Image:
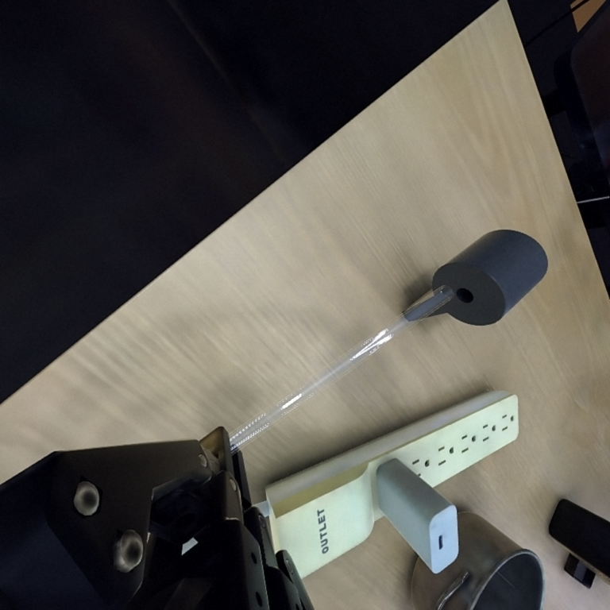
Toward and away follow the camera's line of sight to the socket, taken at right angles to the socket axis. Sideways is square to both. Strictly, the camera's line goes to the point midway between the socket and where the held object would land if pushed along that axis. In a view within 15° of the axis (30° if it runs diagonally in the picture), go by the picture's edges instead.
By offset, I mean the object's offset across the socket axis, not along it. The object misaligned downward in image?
No
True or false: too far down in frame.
False
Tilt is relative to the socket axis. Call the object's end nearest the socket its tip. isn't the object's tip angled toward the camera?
yes
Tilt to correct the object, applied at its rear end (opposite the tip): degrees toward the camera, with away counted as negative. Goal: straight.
6°
